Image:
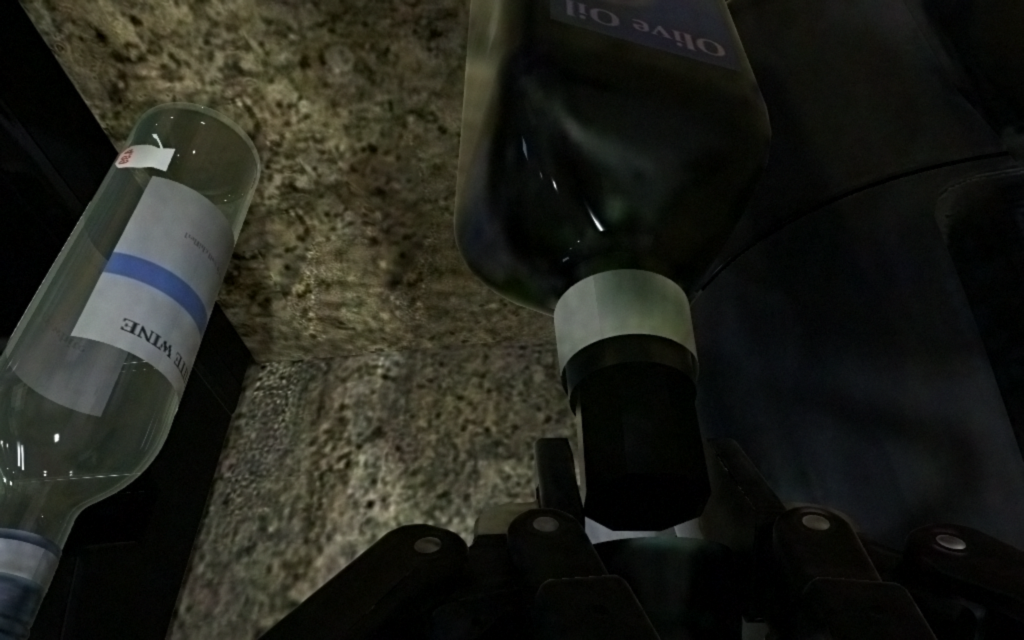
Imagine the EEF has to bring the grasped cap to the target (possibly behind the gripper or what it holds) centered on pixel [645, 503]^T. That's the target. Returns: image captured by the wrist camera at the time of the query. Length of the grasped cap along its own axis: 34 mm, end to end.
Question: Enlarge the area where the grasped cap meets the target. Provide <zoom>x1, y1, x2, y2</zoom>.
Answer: <zoom>500, 370, 770, 640</zoom>
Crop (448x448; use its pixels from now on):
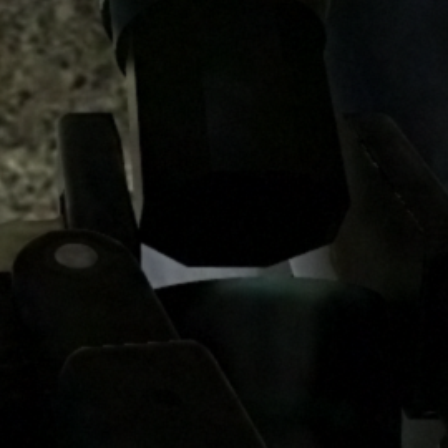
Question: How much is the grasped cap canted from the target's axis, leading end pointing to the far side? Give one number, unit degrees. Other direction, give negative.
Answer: -10.9
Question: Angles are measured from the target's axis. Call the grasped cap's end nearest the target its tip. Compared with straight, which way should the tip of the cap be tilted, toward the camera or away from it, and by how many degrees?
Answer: Away from the camera, 10.9°
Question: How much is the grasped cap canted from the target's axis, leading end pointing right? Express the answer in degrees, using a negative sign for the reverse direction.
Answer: 1.9
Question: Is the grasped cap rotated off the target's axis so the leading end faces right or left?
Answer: Right
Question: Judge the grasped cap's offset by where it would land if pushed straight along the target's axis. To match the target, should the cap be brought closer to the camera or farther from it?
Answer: Closer
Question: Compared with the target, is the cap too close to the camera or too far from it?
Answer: Too far
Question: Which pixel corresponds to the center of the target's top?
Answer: (241, 222)
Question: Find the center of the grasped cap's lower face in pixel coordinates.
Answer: (248, 309)
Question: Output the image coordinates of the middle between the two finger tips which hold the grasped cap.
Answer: (220, 176)
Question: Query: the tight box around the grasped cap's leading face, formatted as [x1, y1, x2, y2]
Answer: [116, 276, 384, 336]
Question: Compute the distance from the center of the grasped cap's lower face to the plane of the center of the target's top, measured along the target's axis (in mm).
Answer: 8.7
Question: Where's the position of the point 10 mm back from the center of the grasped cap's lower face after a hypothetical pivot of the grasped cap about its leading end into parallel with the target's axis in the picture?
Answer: (259, 395)
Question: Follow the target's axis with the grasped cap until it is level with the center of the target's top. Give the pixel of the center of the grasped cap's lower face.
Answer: (240, 240)
